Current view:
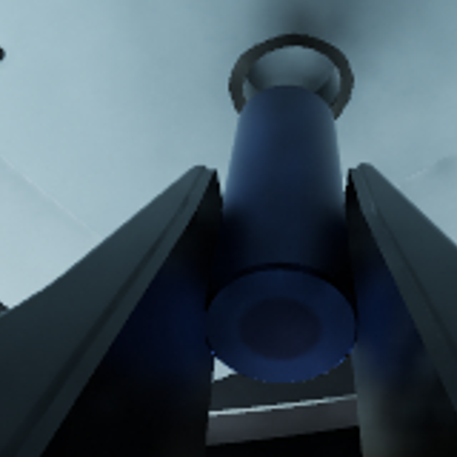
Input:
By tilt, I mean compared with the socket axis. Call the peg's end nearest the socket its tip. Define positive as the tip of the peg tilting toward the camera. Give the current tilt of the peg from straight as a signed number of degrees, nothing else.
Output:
-16
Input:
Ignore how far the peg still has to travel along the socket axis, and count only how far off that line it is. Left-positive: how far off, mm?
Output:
1.9 mm
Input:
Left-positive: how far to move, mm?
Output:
-1.9 mm
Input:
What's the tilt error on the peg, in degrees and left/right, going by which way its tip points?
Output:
3° right
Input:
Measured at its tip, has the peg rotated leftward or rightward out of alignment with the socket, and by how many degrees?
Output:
Rightward, 3°
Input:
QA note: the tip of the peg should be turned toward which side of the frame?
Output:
Left
